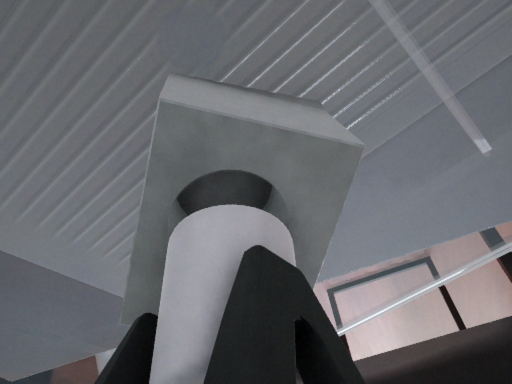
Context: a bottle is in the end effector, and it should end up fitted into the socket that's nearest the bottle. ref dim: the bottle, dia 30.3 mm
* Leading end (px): x=231, y=244
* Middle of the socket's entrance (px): x=229, y=226
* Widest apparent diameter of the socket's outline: 122 px
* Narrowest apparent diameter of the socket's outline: 107 px
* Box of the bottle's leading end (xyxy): [169, 201, 291, 280]
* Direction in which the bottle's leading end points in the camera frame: [-0.04, -0.68, 0.73]
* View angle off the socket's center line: 28°
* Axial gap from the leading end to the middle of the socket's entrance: 10 mm
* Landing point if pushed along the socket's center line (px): x=228, y=226
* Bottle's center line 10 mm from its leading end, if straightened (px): x=233, y=266
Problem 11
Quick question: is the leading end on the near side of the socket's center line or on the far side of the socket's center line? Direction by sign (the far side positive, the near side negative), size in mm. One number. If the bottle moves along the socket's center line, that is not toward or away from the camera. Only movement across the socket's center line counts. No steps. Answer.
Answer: 0
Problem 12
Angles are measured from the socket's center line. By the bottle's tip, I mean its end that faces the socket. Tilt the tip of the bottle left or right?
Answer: Left
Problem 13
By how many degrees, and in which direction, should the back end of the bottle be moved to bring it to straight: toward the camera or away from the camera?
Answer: 19°, toward the camera
